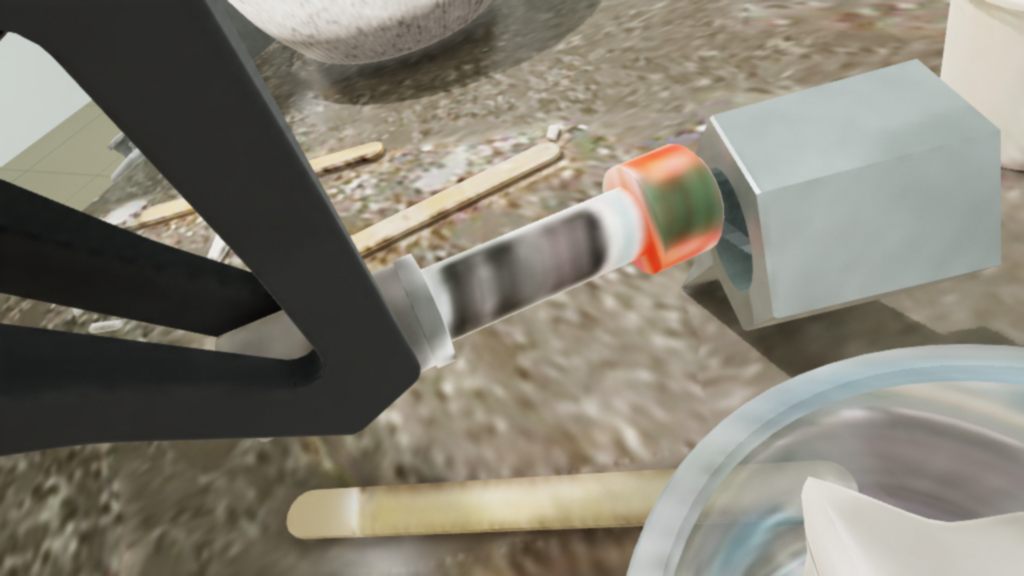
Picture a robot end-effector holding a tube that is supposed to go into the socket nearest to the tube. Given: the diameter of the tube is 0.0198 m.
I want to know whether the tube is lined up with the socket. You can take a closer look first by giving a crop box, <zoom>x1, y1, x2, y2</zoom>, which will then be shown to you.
<zoom>330, 0, 790, 460</zoom>
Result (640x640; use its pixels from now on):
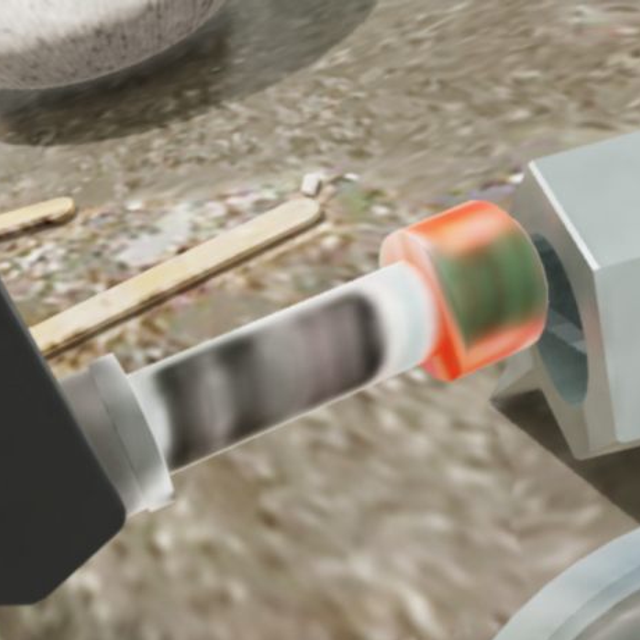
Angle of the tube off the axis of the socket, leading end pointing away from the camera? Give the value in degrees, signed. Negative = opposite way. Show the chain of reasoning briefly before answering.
If it were straight, the tube would be seen about 77° from end-on
It's seen about 60° from end-on
Its rear end leans 77 - 60 = 17° toward the camera, so its leading end points away from the camera
=> +17
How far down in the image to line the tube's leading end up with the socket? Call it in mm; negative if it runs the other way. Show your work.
Leading end at (504, 271), socket at (552, 320)
Gap along the axis ≈ 4.1 mm
Pushed straight in, it lands at (537, 263)
Its miss has a component of 59.7 px up in the image
Scale that way ≈ 7.85 px/mm
Offset = 59.7 / 7.85 = 7.6 mm
=> +7.6
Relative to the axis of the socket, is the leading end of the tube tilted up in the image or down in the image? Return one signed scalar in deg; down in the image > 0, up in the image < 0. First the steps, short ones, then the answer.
Leading end at (504, 271)
50 mm back along its center line: (144, 426)
If it were straight, that would be at (134, 369)
The difference has a component of 58.0 px down in the image
At about 7.97 px/mm, that's 58.0 / 7.97 = 7.3 mm
Its rear end leans asin(7.3 / 50) = 8° that way, so its leading end points up in the image
=> -8
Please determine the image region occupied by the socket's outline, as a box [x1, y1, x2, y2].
[522, 232, 588, 407]
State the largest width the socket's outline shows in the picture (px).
180 px
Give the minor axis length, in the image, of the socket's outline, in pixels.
50 px
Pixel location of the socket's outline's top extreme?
(531, 233)
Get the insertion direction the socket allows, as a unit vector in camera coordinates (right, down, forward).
[0.96, -0.25, -0.10]
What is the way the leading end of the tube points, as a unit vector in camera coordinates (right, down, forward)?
[0.90, -0.39, 0.19]
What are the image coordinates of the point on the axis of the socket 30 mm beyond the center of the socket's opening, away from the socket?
(323, 379)
